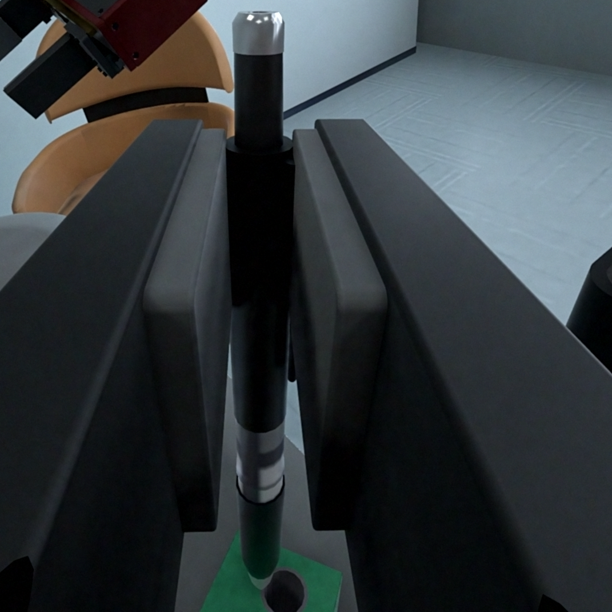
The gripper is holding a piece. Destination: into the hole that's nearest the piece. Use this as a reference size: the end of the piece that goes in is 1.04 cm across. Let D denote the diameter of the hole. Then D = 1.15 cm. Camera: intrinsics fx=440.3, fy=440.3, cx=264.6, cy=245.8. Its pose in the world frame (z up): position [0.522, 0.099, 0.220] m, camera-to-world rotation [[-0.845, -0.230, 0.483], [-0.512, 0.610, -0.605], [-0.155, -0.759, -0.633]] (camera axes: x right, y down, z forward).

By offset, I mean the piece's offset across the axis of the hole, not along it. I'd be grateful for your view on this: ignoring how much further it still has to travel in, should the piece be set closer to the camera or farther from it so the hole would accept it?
farther
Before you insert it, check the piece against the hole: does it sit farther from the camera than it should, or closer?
Closer
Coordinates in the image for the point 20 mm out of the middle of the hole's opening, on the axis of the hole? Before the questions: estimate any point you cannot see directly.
[286, 547]
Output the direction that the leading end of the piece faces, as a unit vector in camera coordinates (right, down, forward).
[0.00, 0.85, 0.53]
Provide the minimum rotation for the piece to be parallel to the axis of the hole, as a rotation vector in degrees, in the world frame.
[7, 3, 1]
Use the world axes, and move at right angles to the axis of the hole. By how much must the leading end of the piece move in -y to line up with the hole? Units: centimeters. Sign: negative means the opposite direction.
0.4
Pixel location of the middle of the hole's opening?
[284, 591]
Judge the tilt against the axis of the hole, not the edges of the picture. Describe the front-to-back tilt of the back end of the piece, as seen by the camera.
Leaning toward the camera
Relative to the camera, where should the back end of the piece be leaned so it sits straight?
Away from the camera
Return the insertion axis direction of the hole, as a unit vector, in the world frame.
[0.00, 0.32, -0.95]
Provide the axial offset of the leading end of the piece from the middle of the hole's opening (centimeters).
0.4
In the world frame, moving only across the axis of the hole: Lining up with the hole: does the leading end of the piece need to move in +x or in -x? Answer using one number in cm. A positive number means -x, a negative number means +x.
0.5
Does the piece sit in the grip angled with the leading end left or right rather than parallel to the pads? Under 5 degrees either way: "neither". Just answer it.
neither
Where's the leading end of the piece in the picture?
[261, 584]
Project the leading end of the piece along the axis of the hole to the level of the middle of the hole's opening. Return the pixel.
[260, 593]
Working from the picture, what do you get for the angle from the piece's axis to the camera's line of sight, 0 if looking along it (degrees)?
21
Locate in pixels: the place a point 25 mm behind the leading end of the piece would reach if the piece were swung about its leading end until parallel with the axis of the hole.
[262, 526]
